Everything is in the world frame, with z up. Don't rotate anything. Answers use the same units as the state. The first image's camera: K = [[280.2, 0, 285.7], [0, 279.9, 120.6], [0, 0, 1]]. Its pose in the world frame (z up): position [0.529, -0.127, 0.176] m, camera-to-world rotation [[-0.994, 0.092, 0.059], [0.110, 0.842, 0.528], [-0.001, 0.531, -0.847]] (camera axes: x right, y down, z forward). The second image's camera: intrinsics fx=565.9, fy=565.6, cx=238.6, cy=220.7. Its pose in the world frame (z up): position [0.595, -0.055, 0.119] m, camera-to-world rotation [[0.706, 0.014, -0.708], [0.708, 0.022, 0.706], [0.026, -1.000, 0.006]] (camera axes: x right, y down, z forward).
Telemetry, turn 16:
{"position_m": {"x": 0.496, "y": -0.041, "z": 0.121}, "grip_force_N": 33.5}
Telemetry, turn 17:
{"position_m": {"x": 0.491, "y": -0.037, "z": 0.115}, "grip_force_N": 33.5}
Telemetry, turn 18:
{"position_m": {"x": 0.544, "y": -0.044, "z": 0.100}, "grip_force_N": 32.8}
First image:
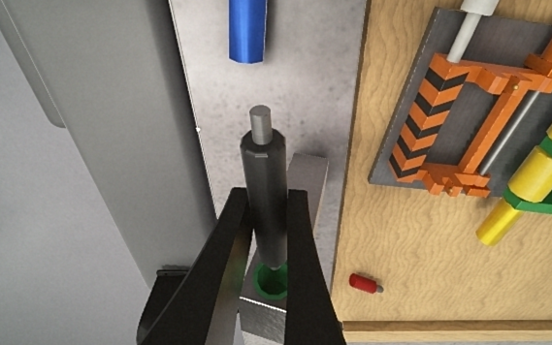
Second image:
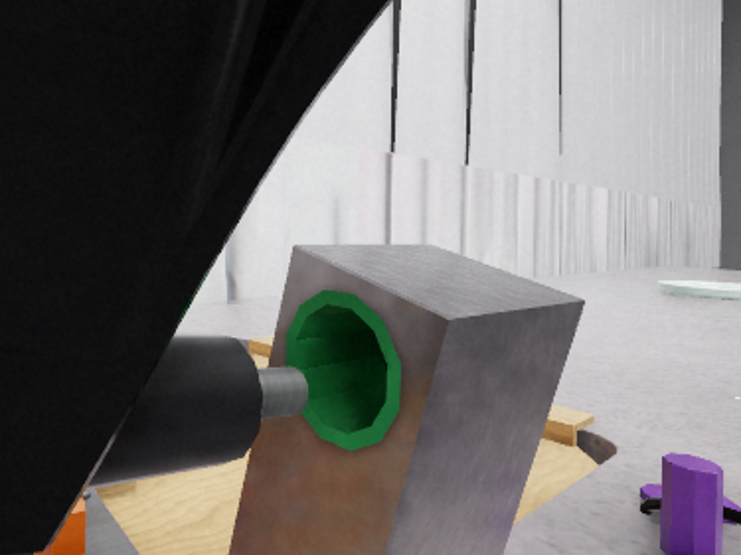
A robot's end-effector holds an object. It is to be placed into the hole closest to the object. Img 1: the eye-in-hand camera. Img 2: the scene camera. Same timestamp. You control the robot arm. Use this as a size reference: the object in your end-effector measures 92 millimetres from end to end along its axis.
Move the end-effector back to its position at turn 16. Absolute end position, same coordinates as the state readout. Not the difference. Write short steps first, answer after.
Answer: Now at {"x": 0.544, "y": -0.044, "z": 0.100}
Move by {"x": -0.048, "y": 0.003, "z": 0.021}
x: 0.544 - 0.048 = 0.496
y: -0.044 + 0.003 = -0.041
z: 0.100 + 0.021 = 0.121
Answer: {"x": 0.496, "y": -0.041, "z": 0.121}
